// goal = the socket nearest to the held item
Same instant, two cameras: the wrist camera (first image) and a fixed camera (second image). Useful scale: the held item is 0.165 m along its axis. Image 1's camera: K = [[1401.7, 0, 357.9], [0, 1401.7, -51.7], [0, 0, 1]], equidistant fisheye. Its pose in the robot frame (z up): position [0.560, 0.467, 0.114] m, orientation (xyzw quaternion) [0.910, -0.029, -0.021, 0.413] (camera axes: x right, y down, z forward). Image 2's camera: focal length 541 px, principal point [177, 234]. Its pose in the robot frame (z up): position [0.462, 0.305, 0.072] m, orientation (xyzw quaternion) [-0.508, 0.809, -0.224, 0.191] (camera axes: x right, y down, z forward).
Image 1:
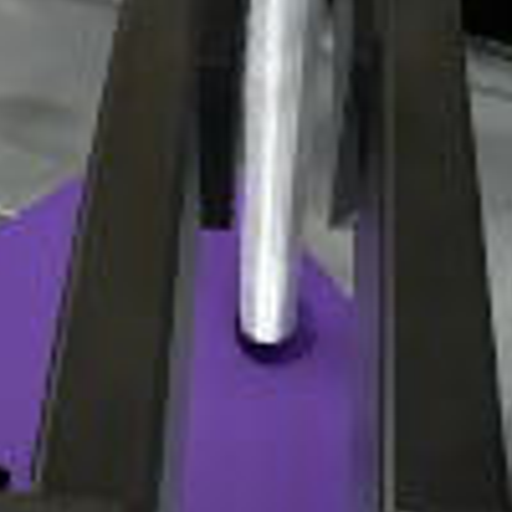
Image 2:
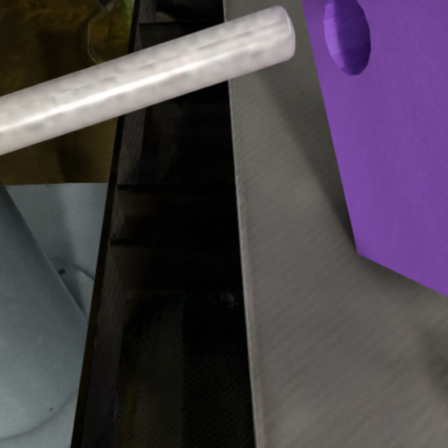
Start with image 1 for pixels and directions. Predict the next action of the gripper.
Tilt the held item's tail end 8° to the left and 3° toward the viewer, pivoting on its leading end. Move the held item 5 mm away from the viewer. Then push it straight in.
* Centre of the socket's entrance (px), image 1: [275, 327]
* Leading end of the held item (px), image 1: [267, 322]
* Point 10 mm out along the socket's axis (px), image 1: [270, 301]
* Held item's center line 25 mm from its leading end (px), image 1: [273, 239]
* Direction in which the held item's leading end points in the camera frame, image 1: [-0.09, 0.71, 0.70]
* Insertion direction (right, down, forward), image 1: [0.04, 0.66, 0.75]
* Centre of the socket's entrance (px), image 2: [346, 34]
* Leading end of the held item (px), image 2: [288, 31]
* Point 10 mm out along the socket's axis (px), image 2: [297, 51]
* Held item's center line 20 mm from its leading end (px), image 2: [176, 66]
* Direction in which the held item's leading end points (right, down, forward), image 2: [0.95, -0.31, 0.02]
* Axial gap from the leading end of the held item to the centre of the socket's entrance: 12 mm
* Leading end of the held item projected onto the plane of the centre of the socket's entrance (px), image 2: [351, 9]
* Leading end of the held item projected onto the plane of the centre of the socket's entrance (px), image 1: [274, 353]
